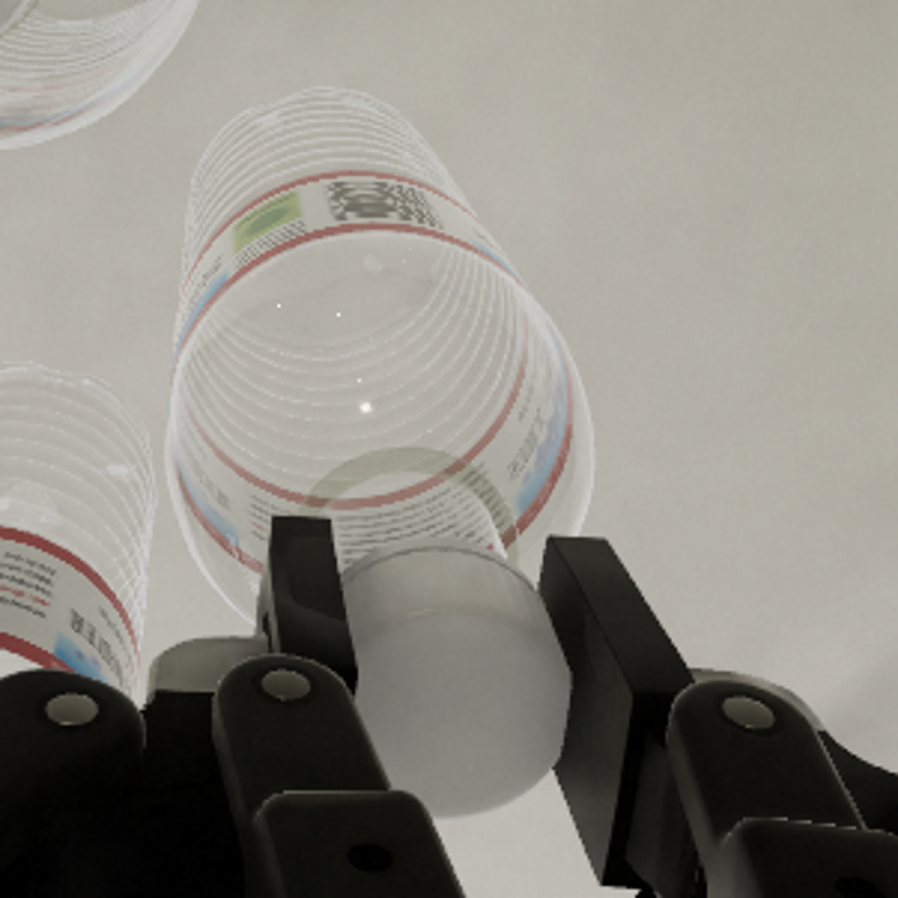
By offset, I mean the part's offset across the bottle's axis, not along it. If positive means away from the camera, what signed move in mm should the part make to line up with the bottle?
-1.8 mm

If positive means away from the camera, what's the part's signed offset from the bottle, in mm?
+1.8 mm

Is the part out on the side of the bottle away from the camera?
Yes
